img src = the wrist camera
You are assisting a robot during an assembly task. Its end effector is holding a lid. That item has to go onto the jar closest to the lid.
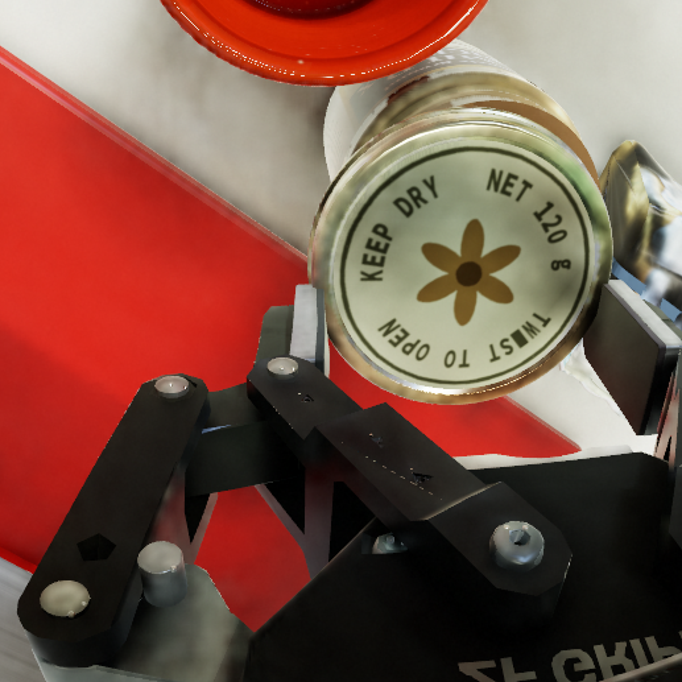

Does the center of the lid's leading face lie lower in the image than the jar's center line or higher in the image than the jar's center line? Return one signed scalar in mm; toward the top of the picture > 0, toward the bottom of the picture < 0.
-2
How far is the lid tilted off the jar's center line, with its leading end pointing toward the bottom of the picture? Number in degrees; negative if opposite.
+5
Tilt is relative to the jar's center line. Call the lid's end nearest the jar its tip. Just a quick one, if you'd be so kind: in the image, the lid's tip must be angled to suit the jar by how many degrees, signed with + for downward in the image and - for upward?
-5°
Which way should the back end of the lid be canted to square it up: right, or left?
It should be canted right.
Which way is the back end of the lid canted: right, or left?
It's canted left.
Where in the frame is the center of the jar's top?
(486, 224)
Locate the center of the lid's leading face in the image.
(462, 260)
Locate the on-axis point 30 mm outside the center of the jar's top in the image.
(522, 280)
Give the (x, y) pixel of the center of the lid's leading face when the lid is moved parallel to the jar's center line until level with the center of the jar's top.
(446, 231)
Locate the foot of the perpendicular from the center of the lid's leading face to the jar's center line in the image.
(505, 253)
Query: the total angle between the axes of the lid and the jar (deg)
6
